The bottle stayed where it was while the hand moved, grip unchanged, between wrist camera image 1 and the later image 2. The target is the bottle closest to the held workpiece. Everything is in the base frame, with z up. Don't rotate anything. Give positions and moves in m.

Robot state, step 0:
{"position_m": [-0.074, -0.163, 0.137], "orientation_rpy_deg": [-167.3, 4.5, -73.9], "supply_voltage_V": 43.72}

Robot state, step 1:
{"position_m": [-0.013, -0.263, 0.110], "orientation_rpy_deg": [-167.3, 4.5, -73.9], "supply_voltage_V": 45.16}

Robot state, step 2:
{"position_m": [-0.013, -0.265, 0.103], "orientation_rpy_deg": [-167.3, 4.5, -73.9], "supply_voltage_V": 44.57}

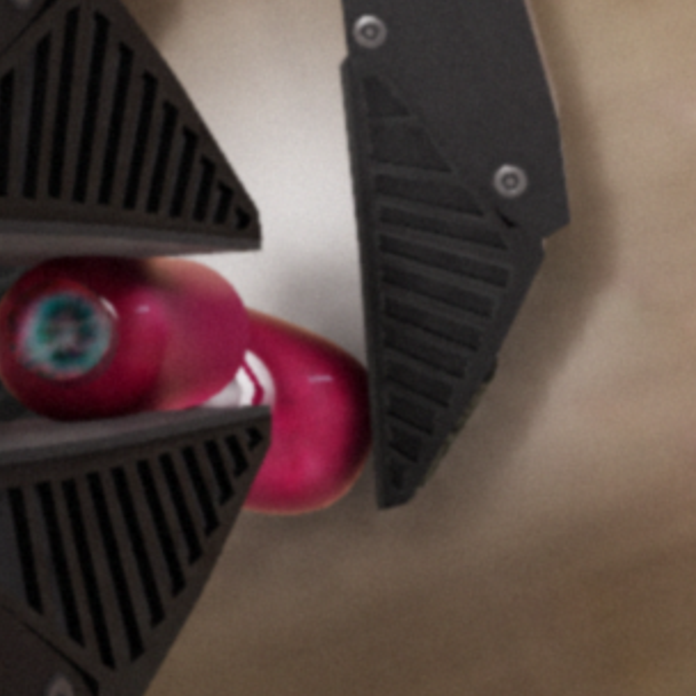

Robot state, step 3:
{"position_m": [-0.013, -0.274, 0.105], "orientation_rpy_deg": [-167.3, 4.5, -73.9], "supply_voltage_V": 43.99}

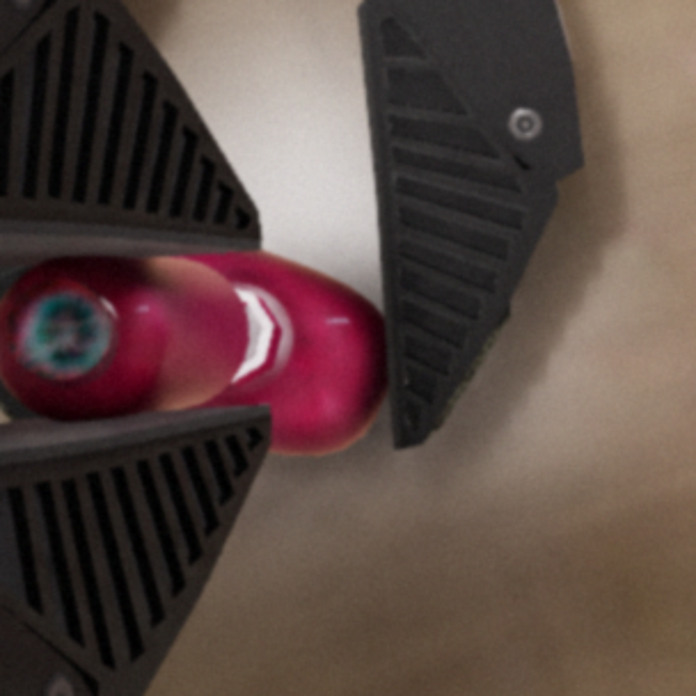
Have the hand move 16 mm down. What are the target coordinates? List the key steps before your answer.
Now at [-0.013, -0.274, 0.105]
Move by [0.000, 0.000, -0.016]
x: -0.013 + 0.000 = -0.013
y: -0.274 + 0.000 = -0.274
z: 0.105 - 0.016 = 0.089
Answer: [-0.013, -0.274, 0.089]

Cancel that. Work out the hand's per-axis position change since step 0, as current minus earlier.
[0.061, -0.111, -0.032]
